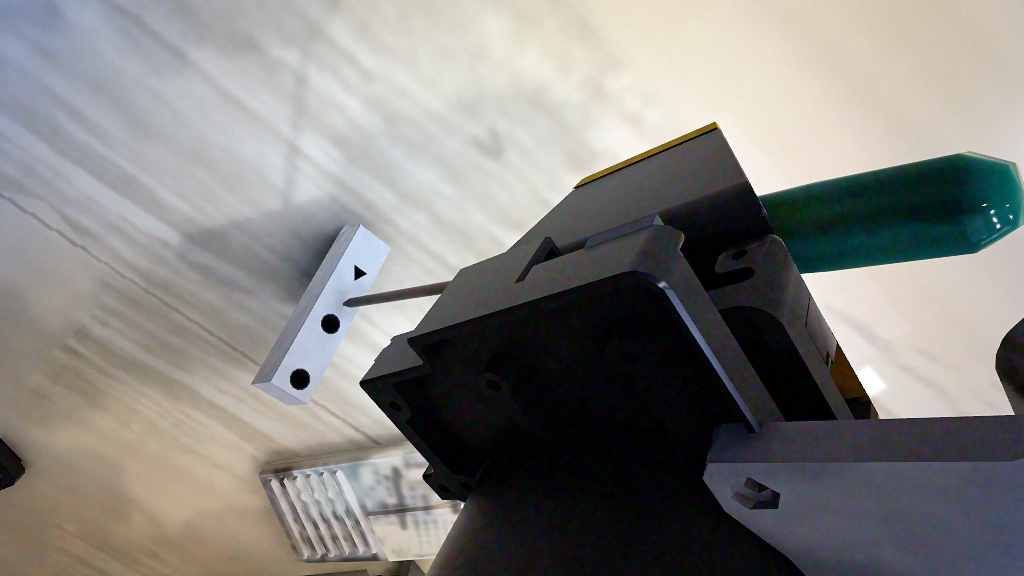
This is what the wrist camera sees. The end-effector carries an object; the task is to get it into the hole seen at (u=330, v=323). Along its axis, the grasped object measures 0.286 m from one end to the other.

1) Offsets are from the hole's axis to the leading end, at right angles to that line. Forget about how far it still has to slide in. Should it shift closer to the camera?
Yes

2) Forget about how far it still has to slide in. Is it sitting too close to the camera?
No

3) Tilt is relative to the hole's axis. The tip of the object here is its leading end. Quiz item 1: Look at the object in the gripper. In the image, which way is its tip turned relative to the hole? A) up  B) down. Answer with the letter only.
A

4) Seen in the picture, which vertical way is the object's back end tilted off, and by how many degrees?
Down, 3°

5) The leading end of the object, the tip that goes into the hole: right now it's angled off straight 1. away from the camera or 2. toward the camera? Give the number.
1

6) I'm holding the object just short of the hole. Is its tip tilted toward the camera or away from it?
Away from the camera.

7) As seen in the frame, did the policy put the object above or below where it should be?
Above

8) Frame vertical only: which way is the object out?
Toward the top

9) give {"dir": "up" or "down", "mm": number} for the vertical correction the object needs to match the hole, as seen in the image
{"dir": "down", "mm": 8}
